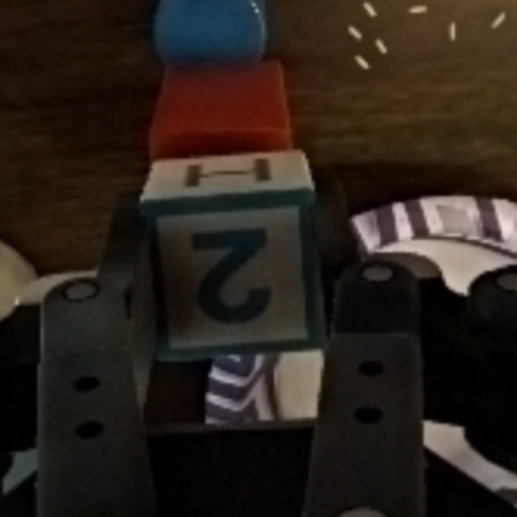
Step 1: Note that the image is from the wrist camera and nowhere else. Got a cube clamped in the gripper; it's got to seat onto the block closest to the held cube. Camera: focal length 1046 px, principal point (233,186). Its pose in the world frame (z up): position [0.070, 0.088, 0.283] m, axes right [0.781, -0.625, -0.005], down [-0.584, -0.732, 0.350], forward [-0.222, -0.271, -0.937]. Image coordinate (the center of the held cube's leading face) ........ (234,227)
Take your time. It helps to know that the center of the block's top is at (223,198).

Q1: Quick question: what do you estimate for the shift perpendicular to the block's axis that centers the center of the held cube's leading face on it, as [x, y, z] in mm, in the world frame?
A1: [-0.1, 3.6, 0.0]
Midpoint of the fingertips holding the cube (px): (232,230)
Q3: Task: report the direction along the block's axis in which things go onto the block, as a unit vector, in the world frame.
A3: [0.00, 0.00, -1.00]
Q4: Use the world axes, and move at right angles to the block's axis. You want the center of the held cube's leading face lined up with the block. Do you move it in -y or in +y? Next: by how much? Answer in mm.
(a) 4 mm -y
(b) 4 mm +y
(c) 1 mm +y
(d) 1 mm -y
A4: b
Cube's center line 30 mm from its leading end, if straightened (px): (233,292)
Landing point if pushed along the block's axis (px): (234,210)
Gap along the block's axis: 9 mm
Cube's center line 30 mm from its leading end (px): (233,277)
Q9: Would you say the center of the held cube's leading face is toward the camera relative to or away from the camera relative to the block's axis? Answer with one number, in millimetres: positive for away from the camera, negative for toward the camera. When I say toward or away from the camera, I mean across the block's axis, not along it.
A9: 3
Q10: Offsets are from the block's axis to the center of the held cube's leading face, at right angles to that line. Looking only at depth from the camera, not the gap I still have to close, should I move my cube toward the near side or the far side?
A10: Toward the near side.
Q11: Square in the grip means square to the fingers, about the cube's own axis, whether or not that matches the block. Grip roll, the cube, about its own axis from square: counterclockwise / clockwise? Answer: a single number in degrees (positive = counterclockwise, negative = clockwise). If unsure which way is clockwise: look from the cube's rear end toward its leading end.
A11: 1
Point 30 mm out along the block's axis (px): (220,257)
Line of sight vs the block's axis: 21°
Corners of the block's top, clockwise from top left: (146,134), (291,127), (296,259), (158,265)
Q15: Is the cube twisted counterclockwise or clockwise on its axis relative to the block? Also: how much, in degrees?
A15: Counterclockwise, 2°
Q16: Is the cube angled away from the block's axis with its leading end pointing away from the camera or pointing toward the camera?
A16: Away
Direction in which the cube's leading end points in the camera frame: [0.00, -0.26, 0.97]
